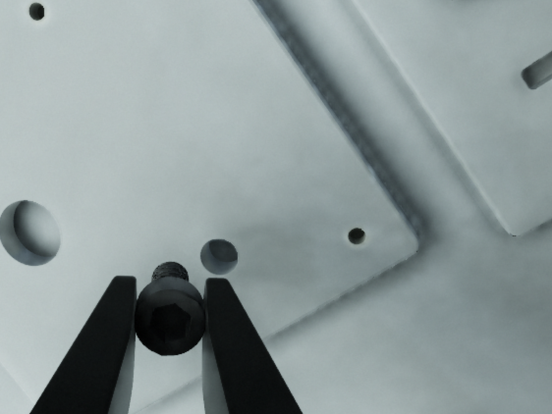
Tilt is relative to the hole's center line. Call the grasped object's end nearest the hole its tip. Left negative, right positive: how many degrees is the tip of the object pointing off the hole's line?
-15°
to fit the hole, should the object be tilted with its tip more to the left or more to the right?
right
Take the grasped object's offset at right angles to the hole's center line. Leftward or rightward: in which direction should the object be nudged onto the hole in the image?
Rightward
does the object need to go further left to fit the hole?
no
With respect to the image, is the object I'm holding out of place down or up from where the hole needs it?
down
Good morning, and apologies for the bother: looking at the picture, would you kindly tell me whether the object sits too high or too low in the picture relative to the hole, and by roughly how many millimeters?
Too low, by 1.9 mm
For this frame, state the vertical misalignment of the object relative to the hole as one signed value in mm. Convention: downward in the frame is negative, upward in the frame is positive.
-1.9 mm
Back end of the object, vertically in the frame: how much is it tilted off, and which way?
4°, up
